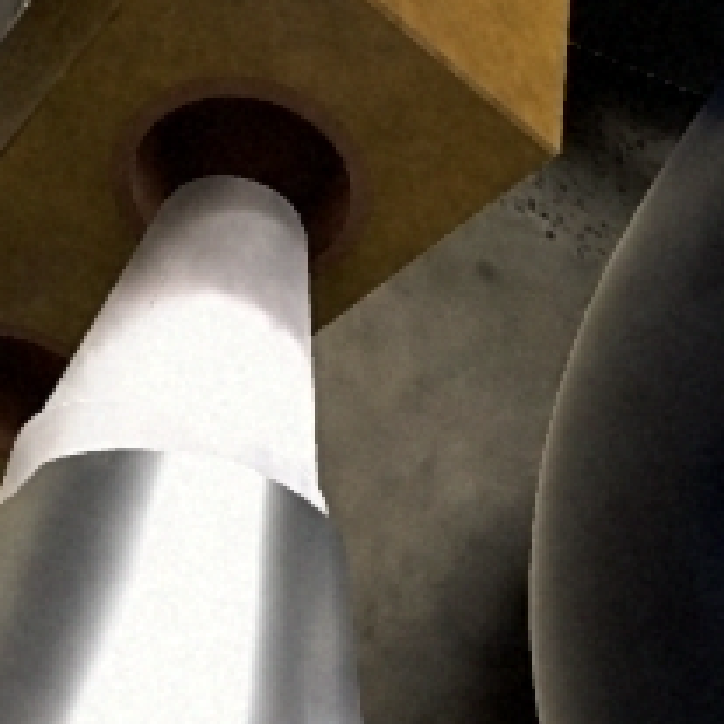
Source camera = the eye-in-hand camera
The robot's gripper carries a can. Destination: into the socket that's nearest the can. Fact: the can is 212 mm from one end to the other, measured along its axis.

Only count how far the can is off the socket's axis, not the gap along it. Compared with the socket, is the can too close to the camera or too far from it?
Too close
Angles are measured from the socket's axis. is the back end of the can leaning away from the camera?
yes
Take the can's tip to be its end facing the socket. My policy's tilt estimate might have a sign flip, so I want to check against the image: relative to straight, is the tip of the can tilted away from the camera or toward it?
The tip is tilted toward the camera.
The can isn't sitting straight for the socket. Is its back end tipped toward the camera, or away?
Away
